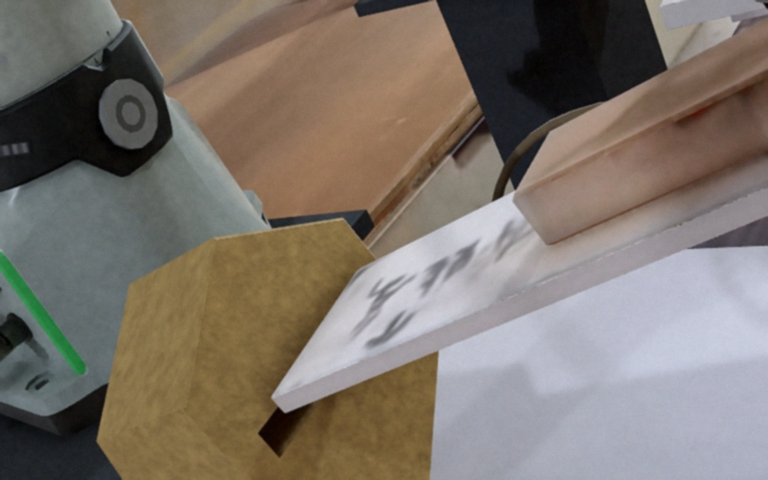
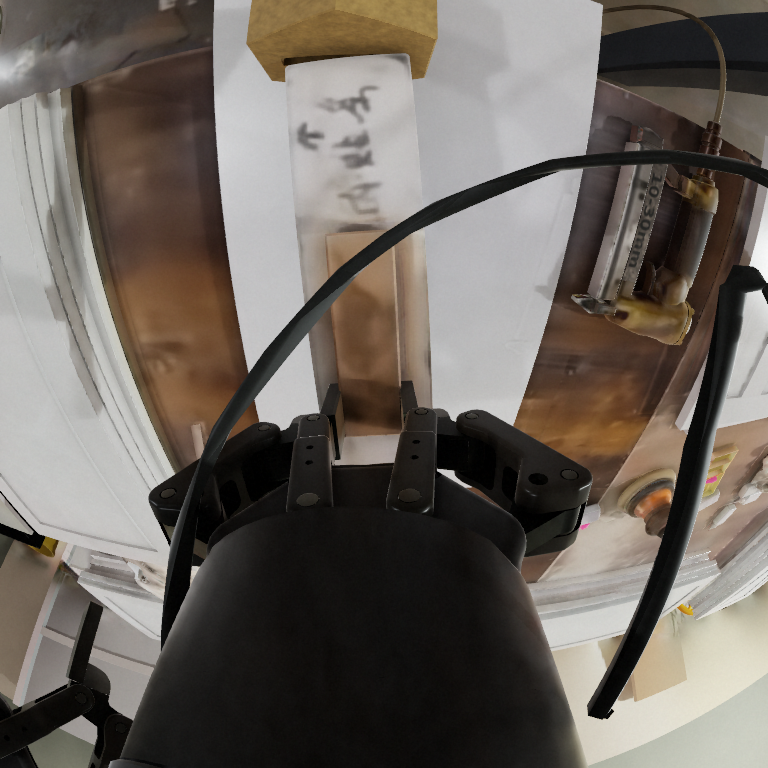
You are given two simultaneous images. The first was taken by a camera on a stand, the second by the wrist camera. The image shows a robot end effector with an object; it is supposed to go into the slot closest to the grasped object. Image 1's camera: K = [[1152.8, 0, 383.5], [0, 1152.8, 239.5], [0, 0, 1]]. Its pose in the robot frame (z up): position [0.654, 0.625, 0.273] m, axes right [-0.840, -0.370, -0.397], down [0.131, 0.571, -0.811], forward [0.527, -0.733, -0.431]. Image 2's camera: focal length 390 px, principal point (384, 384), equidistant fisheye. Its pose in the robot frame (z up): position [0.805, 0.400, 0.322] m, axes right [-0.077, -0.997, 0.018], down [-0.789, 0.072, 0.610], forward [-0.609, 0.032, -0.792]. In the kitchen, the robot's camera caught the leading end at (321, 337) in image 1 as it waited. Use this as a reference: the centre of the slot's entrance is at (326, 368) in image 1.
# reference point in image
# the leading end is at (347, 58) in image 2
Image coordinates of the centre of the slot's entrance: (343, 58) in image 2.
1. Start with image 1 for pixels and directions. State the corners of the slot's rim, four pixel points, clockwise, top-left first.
(367, 289), (385, 311), (279, 458), (257, 433)

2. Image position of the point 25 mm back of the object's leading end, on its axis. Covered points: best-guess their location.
(382, 309)

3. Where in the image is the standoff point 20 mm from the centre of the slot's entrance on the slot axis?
(371, 351)

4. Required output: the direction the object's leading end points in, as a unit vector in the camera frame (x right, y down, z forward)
[-0.69, 0.35, 0.64]

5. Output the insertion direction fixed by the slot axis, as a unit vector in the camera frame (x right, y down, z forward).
[-0.65, 0.30, 0.70]

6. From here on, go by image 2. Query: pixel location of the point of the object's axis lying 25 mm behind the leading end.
(349, 103)

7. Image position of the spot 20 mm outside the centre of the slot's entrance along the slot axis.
(342, 91)

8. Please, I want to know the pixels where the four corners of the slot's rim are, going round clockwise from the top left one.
(279, 58), (408, 55), (406, 62), (283, 65)

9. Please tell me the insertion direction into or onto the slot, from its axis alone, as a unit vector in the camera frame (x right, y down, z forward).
[0.02, -0.93, -0.36]

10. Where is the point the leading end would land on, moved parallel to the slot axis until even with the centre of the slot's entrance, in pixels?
(347, 51)

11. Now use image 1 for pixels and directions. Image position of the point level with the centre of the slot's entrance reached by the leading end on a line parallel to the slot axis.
(311, 341)

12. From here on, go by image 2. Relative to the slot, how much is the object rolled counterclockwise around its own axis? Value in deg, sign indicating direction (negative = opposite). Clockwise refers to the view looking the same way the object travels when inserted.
1.0

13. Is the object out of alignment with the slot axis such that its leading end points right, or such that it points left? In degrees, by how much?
4.8° left

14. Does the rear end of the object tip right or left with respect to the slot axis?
right

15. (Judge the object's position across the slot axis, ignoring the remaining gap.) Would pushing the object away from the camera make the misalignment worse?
No

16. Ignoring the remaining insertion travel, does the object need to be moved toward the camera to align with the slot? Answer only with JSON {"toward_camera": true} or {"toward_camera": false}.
{"toward_camera": false}
